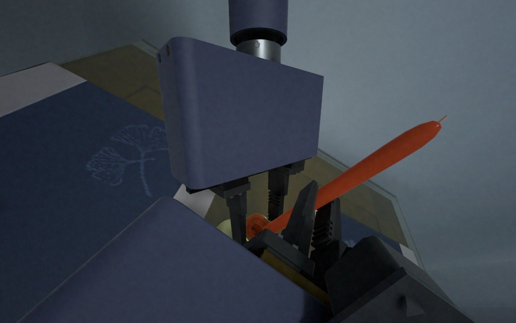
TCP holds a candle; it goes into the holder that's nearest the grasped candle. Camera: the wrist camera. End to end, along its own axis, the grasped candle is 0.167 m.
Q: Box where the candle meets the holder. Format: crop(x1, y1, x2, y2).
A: crop(210, 190, 310, 290)
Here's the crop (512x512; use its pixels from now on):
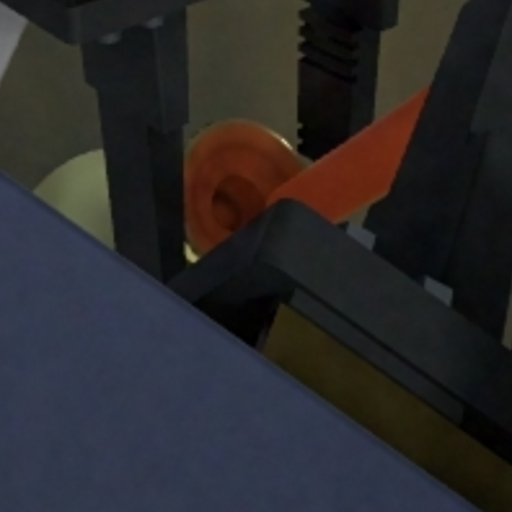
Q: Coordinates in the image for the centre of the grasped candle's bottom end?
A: [288, 215]
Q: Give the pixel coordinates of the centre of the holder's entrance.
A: [249, 197]
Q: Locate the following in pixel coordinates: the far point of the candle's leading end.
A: [308, 203]
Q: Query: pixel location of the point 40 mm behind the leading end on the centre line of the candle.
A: [389, 152]
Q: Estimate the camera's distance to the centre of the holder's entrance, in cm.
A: 20.3 cm
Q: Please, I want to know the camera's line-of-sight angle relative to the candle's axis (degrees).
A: 32°
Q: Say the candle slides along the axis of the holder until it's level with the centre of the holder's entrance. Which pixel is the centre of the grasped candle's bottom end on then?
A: [285, 217]
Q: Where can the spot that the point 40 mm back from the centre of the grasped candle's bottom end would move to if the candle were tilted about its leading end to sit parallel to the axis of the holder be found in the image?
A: [397, 153]
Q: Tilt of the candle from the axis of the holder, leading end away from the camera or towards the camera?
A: Away
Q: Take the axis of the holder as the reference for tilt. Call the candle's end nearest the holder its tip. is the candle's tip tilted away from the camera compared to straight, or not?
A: yes
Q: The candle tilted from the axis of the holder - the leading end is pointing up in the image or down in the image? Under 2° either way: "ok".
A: ok
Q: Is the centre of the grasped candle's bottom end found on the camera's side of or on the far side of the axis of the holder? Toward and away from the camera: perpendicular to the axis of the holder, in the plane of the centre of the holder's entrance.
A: Far side
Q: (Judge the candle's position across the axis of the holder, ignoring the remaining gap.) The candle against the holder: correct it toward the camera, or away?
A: toward the camera
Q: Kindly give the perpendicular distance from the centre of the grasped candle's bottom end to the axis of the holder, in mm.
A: 9.2 mm
